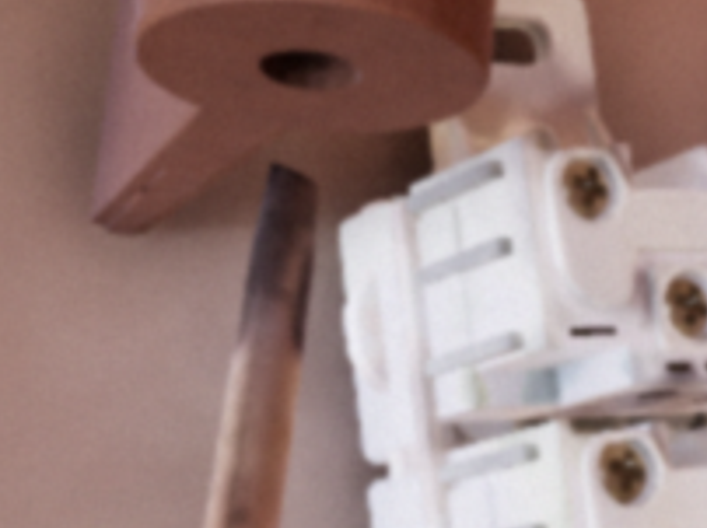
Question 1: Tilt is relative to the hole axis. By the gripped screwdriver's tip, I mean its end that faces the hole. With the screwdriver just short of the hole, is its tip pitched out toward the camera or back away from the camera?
Back away from the camera
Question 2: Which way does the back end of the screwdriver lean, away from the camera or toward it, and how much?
Toward the camera, 31 degrees.
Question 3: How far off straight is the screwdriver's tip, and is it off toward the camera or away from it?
31°, away from the camera
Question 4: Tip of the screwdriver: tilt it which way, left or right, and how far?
2° to the left
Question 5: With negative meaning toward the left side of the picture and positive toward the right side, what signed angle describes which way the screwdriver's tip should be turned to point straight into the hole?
-2°
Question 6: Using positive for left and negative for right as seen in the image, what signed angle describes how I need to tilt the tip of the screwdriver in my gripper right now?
2°
